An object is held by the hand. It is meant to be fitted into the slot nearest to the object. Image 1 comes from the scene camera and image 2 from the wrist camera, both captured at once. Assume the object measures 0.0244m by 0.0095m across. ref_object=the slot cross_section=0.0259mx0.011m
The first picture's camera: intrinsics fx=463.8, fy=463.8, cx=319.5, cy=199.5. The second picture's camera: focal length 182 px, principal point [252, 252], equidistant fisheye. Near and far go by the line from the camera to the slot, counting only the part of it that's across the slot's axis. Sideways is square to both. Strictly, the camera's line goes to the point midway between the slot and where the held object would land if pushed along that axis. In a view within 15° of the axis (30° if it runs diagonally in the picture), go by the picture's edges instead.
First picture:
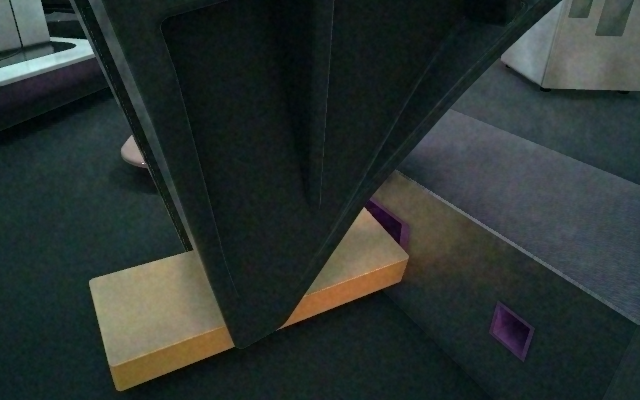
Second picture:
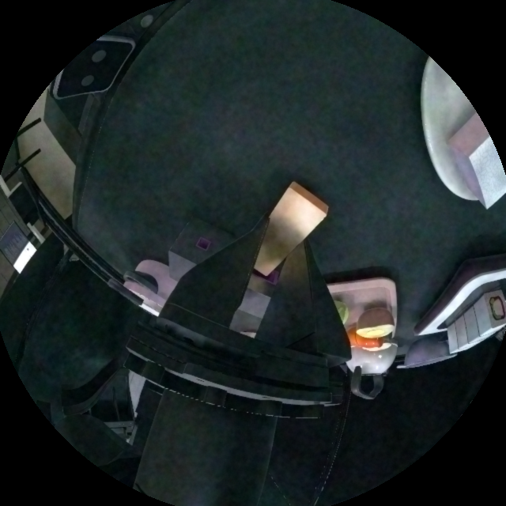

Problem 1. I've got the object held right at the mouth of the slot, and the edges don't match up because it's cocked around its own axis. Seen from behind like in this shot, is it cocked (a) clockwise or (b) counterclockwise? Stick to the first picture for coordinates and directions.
a
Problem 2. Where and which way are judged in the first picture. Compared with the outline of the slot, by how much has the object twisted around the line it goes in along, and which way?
Clockwise, 11°.
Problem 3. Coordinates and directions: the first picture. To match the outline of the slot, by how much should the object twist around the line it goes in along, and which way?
Anticlockwise, 11°.
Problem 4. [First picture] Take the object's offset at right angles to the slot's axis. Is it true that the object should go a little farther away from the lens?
Yes
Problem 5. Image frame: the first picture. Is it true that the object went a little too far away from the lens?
No
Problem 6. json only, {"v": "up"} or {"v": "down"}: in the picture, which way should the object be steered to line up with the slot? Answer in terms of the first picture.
{"v": "up"}
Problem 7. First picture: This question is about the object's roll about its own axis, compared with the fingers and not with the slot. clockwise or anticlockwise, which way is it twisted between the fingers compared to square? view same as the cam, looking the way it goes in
clockwise
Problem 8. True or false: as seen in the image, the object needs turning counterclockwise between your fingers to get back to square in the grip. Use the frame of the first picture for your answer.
True
